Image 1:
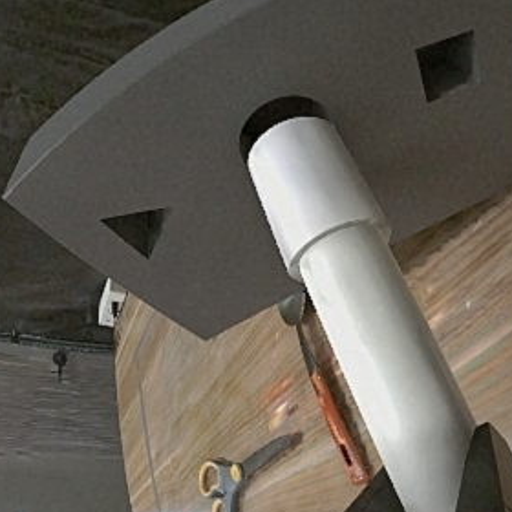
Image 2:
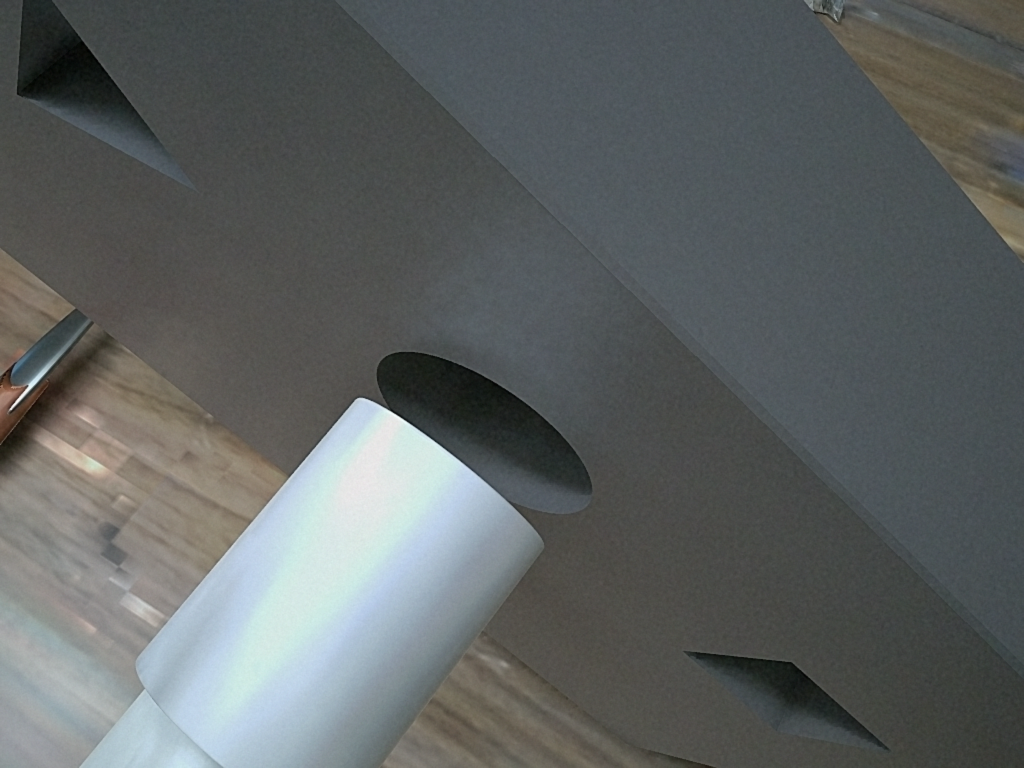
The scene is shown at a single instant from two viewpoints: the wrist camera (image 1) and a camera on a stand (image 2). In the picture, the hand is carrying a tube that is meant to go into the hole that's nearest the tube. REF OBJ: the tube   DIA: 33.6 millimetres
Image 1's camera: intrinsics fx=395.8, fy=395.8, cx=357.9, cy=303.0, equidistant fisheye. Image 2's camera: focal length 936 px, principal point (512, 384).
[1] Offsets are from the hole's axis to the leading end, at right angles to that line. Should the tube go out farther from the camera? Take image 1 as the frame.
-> No

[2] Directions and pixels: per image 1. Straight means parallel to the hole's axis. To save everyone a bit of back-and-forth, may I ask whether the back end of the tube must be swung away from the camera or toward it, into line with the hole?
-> Toward
